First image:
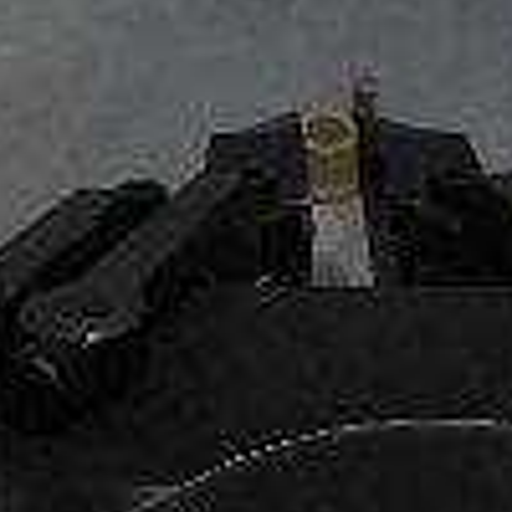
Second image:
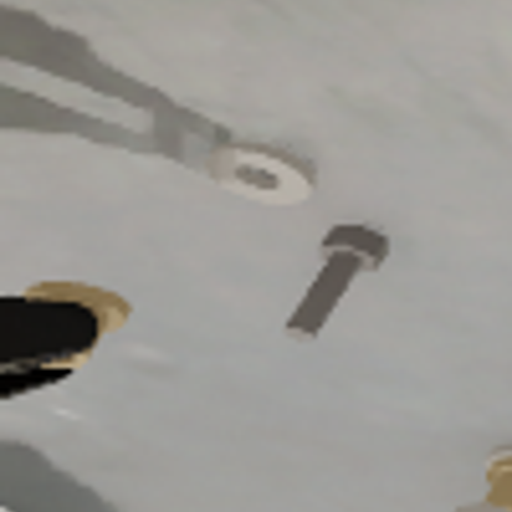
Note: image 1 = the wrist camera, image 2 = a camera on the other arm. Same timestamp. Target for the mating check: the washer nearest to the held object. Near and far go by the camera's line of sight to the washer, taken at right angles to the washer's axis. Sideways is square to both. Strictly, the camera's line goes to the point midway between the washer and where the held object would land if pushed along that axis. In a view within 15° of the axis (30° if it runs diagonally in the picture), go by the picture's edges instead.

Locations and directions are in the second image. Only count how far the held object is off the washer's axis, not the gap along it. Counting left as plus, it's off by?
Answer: 10 mm
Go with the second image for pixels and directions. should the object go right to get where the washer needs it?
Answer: yes
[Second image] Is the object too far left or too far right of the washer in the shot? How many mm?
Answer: Left, 10 mm
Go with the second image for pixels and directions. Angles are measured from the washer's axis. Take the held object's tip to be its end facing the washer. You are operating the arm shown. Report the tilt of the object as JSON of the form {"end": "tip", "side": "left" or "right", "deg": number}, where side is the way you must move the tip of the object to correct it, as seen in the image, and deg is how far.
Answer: {"end": "tip", "side": "right", "deg": 7}
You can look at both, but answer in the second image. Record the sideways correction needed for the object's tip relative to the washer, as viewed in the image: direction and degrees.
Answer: Right, 7°
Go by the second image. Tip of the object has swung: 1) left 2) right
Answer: 1
